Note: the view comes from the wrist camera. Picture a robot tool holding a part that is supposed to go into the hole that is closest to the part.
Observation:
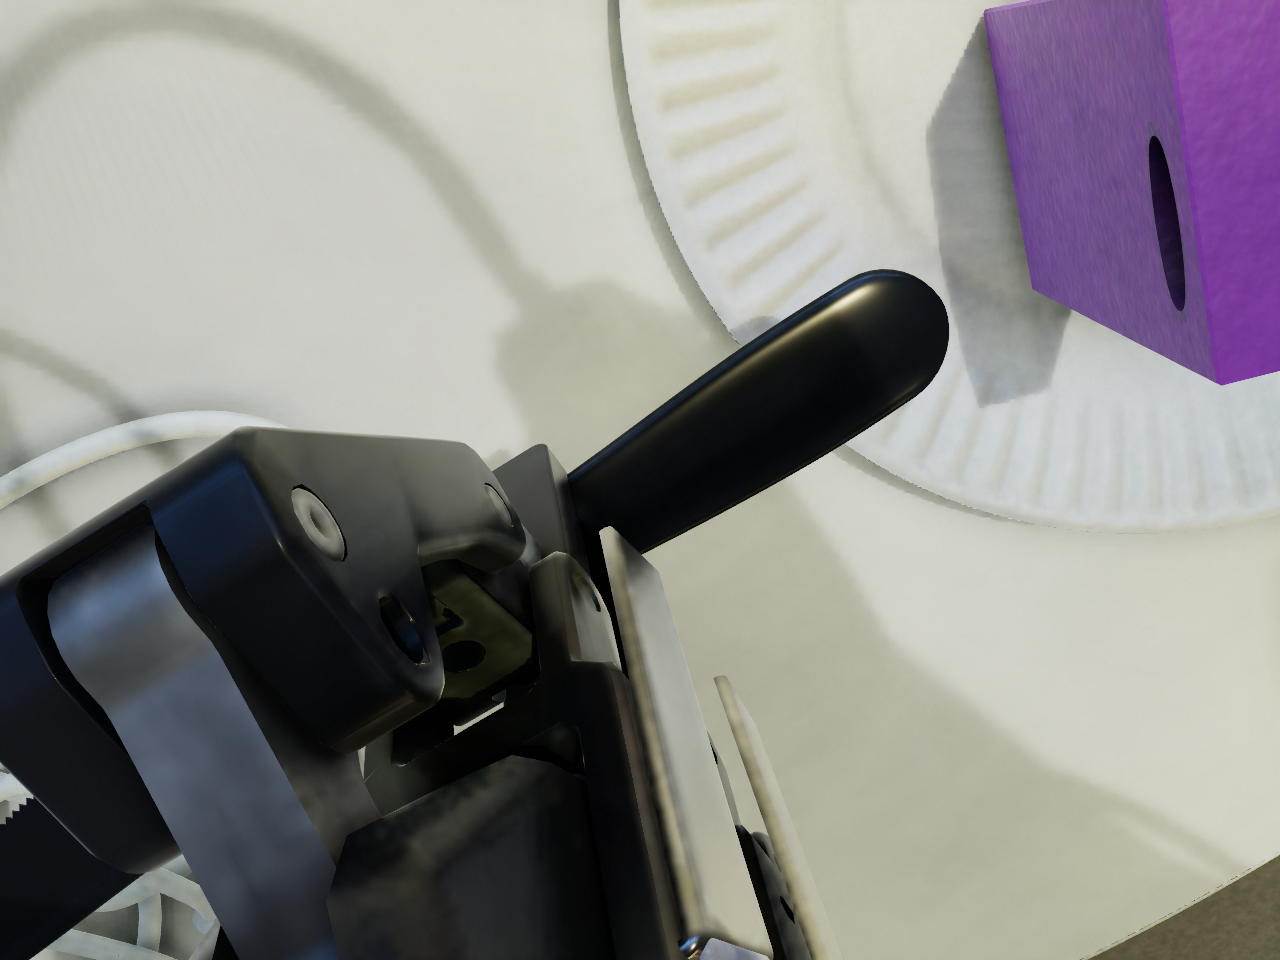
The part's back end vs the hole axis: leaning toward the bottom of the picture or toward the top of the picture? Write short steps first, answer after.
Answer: Leading end at x=939, y=300
50 mm back along its center line: x=644, y=491
If it were straight, that would be at x=599, y=388
The difference has a component of 110.2 px toward the bottom of the picture
At about 6.94 px/mm, that's 110.2 / 6.94 = 15.9 mm
Its back end leans asin(15.9 / 50) = 19° that way, so its leading end points toward the top of the picture
=> Down
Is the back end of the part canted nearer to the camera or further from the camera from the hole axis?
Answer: Nearer
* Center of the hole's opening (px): x=1167, y=225
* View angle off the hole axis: 71 degrees
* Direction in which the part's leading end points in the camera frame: [0.84, -0.54, -0.05]
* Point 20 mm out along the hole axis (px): x=1026, y=261
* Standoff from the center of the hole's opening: 32.9 mm
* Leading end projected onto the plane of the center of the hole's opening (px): x=1170, y=240
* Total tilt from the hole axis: 19 degrees
